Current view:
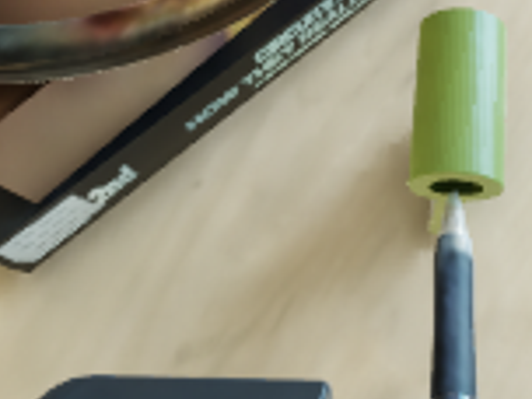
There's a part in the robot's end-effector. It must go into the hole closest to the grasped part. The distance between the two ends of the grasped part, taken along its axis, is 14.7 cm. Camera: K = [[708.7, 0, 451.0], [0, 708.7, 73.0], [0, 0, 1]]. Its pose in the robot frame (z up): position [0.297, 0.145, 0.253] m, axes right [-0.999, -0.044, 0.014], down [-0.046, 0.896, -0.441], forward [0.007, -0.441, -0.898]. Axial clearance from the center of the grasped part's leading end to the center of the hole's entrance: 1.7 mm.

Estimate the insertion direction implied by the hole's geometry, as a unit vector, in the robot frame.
[0.00, -1.00, 0.00]
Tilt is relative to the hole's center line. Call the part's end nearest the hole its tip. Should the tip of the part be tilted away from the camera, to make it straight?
No
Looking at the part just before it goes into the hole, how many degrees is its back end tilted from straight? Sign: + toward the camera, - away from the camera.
+21°
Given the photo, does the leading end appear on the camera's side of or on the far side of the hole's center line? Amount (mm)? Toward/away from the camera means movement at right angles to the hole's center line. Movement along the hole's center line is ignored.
Unclear from this view: somewhere between 3 mm to the camera's side and 11 mm to the far side. I'd look again from closer, or from another side.
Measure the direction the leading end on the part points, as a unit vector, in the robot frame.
[0.02, -0.93, -0.36]
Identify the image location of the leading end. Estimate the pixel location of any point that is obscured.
[453, 194]
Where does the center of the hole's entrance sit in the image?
[456, 188]
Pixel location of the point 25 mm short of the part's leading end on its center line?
[452, 272]
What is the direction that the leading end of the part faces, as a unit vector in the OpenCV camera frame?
[0.02, -0.68, 0.73]
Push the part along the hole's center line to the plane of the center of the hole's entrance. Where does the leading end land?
[453, 188]
